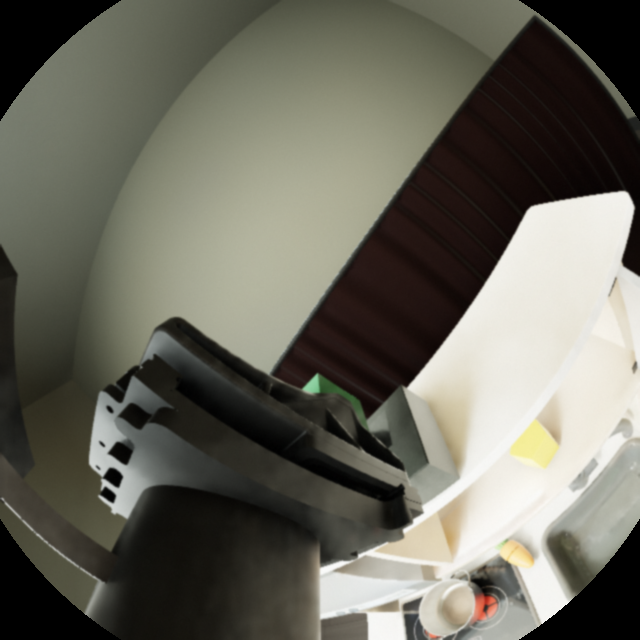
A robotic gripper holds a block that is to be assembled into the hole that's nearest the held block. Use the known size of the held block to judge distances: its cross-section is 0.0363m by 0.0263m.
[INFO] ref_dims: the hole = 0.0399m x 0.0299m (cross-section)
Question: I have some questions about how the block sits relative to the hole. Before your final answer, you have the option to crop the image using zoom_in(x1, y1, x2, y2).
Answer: zoom_in(290, 350, 440, 500)
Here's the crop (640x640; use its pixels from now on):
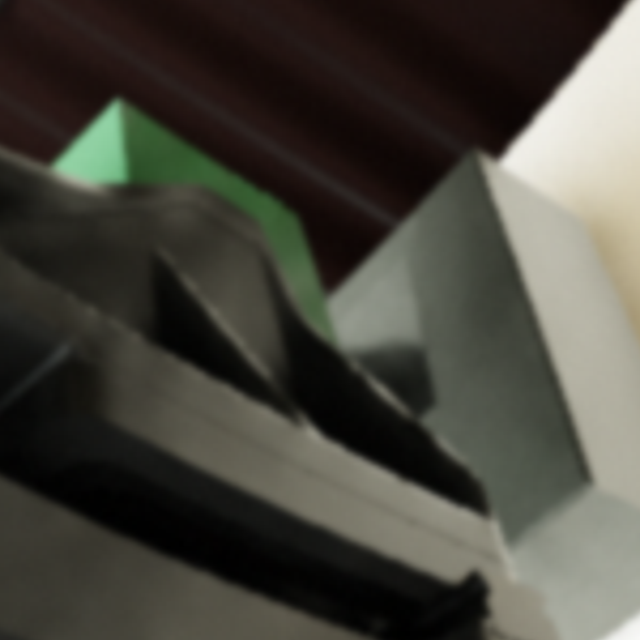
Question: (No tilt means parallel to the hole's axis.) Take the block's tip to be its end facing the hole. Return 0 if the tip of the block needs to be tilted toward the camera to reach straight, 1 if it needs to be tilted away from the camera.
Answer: 0
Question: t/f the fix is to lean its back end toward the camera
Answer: false
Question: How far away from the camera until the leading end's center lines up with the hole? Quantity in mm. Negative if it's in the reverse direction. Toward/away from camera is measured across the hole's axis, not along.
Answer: +9.0
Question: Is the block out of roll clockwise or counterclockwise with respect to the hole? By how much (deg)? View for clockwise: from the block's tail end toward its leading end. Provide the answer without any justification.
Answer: Counterclockwise, 3°
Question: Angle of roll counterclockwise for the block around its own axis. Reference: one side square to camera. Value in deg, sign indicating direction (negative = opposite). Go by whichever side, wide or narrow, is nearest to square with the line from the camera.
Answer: -31
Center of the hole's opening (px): (361, 378)
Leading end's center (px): (262, 336)
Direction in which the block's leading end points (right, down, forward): [0.77, 0.59, 0.26]
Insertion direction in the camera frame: [0.82, 0.56, 0.09]
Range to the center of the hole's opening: 19.9 cm
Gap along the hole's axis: 24.6 mm
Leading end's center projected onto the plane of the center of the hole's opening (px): (379, 399)
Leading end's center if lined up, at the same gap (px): (249, 316)
